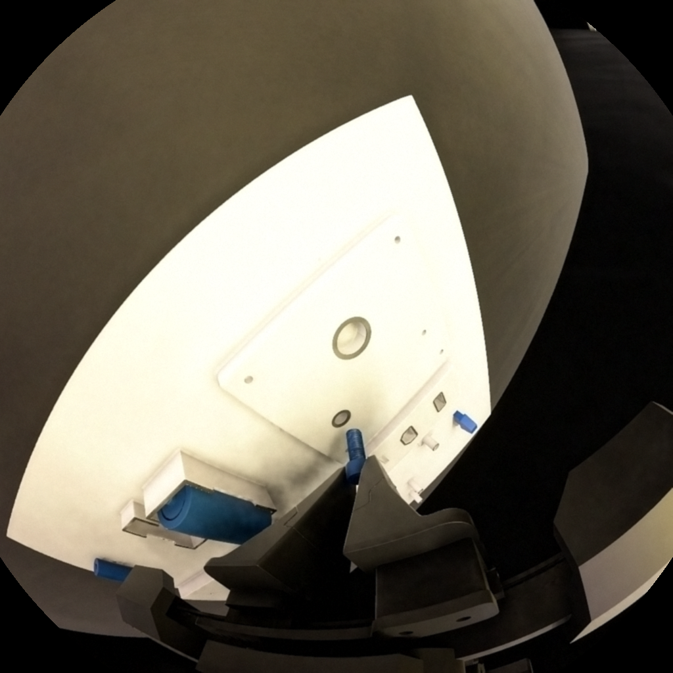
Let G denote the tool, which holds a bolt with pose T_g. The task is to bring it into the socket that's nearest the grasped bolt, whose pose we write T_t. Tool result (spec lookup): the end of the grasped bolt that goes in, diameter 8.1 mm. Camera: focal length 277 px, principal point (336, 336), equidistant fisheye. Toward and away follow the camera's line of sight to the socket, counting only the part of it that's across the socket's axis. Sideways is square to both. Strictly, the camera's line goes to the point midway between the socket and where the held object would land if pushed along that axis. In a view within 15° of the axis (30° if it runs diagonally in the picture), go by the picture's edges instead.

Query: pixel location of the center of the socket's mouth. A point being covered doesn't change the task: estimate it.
(341, 418)
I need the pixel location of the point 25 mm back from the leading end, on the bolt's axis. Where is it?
(359, 473)
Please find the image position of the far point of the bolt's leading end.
(356, 437)
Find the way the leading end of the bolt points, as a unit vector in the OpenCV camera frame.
[-0.07, -0.51, 0.86]
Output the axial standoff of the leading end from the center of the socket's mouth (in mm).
13.2 mm
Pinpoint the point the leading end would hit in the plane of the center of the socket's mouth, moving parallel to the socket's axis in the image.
(340, 418)
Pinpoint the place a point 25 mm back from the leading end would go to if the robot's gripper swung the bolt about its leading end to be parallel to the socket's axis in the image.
(382, 464)
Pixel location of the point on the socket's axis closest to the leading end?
(354, 433)
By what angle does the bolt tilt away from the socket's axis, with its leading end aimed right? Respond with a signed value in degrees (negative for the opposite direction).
+25.3
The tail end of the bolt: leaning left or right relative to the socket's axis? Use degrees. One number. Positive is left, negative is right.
+25.3
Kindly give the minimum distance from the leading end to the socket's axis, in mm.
0.8 mm
